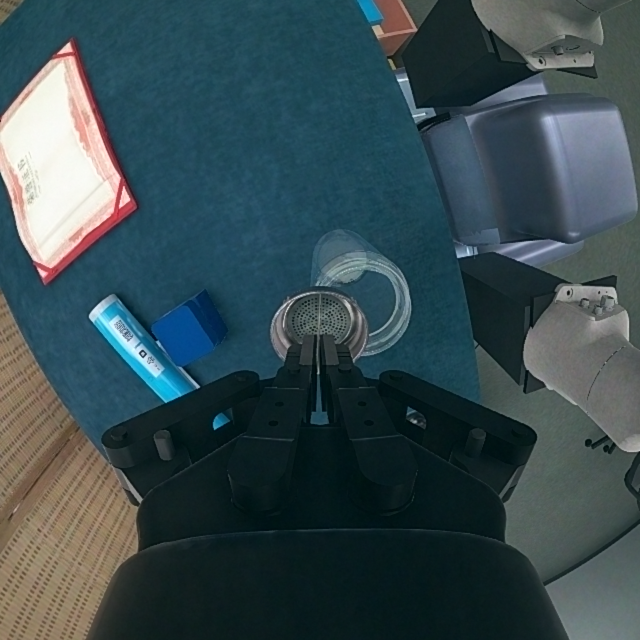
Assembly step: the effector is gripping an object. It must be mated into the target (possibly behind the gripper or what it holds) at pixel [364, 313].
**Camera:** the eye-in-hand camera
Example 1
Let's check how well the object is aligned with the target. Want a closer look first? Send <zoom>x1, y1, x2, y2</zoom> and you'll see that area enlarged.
<zoom>160, 160, 450, 450</zoom>
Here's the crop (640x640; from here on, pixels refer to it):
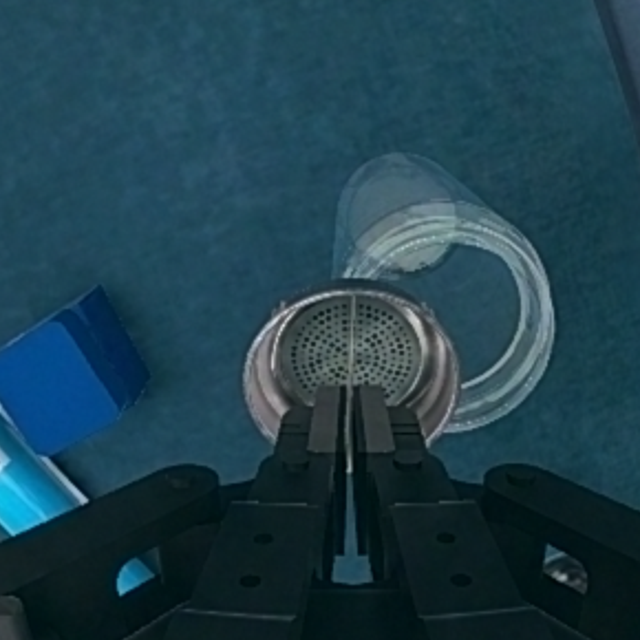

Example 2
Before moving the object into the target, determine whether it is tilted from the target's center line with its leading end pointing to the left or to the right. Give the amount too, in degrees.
Right, 2°

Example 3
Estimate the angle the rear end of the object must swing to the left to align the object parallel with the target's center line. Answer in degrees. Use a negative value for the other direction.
-2

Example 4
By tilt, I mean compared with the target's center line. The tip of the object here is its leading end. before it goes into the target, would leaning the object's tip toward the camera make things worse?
yes

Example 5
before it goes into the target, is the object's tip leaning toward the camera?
yes
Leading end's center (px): (351, 357)
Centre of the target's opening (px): (451, 337)
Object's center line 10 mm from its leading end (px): (352, 378)
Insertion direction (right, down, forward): [-0.02, -0.36, 0.93]
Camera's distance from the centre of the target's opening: 19.1 cm
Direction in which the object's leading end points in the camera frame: [-0.02, -0.50, 0.87]
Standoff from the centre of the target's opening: 12.2 mm
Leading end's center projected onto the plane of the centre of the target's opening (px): (351, 340)
